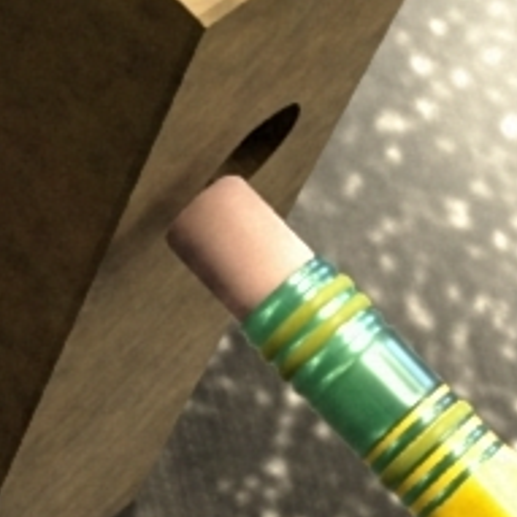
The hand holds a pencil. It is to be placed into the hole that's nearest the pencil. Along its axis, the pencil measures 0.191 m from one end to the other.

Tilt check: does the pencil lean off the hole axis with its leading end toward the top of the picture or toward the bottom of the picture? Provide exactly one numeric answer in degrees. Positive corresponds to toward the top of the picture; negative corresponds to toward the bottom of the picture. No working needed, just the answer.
+3

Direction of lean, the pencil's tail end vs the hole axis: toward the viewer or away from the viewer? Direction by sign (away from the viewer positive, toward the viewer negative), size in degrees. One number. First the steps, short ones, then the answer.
If it were straight, the pencil would be seen about 77° from end-on
It's seen about 81° from end-on
Its tail end leans 81 - 77 = 4° away from the viewer, so its leading end points toward the viewer
Answer: +4

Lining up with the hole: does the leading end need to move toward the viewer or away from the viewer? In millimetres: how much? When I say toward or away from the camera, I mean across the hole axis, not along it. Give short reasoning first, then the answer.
Leading end at (197, 204), hole at (251, 155)
Gap along the axis ≈ 1.5 mm
Pushed straight in, it lands at (179, 187)
Its miss has a component of 28.4 px toward the viewer
Scale that way ≈ 3.72 px/mm
Offset = 28.4 / 3.72 = 7.6 mm
Answer: away, 7.6 mm

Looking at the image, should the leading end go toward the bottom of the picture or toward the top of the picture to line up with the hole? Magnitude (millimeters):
up, 4.6 mm

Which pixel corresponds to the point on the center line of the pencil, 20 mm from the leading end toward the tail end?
(420, 440)

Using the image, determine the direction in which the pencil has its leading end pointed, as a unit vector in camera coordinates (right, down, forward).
[-0.69, -0.73, 0.01]

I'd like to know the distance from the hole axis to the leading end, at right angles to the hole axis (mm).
8.9 mm
